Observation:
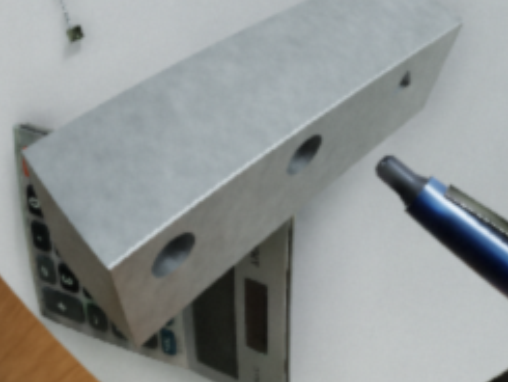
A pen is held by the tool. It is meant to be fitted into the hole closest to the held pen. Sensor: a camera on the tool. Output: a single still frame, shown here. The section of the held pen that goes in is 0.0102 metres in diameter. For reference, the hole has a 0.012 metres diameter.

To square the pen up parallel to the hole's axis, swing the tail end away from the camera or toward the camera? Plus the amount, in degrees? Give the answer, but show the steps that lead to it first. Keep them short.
If it were straight, the pen would be seen about 76° from end-on
It's seen about 89° from end-on
Its tail end leans 89 - 76 = 13° away from the camera, so its leading end points toward the camera
Final answer: toward, 13°
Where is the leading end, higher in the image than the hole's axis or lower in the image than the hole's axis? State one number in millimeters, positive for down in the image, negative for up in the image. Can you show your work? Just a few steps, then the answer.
Leading end at [379, 161], hole at [304, 155]
Gap along the axis ≈ 16.1 mm
Pushed straight in, it lands at [326, 117]
Its miss has a component of 43.0 px up in the image
Scale that way ≈ 4.32 px/mm
Offset = 43.0 / 4.32 = 10.0 mm
Final answer: -10.0
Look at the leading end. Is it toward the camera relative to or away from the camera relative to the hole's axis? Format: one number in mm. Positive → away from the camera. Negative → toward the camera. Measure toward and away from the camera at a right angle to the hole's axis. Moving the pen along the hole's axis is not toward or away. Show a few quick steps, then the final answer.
Leading end at [379, 161], hole at [304, 155]
Gap along the axis ≈ 16.1 mm
Pushed straight in, it lands at [326, 117]
Its miss has a component of 6.8 px toward the camera
Scale that way ≈ 1.52 px/mm
Offset = 6.8 / 1.52 = 4.5 mm
Final answer: -4.5
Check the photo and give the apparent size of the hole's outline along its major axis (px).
51 px
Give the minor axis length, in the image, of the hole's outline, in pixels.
18 px
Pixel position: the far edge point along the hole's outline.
[311, 159]
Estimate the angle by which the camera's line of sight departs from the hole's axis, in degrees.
70°
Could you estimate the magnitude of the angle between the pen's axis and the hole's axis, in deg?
13°
